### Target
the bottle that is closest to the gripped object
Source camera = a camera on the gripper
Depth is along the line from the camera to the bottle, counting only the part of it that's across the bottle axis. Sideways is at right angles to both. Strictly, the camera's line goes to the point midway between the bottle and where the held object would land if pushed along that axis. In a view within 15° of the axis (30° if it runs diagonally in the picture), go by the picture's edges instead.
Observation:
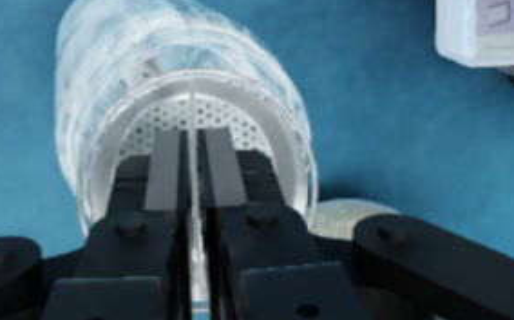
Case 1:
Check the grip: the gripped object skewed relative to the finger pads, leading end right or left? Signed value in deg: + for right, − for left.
-4
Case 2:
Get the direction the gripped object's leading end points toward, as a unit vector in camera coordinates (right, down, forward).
[-0.10, 0.07, 0.99]
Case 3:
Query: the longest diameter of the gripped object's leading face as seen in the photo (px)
197 px
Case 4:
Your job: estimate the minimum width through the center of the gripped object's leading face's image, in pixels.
191 px
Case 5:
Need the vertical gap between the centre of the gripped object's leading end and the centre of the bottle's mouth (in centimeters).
1.28 cm
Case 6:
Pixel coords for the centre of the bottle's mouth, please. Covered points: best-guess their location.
[195, 154]
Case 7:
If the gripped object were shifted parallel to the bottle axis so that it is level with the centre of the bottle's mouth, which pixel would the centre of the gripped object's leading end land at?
[185, 162]
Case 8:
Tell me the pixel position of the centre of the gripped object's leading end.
[194, 178]
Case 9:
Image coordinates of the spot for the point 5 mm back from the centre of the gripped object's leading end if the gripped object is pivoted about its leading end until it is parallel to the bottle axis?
[198, 185]
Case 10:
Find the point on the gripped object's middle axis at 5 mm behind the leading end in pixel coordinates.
[196, 182]
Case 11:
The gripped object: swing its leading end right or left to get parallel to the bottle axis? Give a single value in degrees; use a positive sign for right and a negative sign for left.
-1
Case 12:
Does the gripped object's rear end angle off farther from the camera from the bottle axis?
no
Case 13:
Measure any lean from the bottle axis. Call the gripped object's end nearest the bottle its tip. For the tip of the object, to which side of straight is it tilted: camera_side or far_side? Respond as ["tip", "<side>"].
["tip", "far_side"]
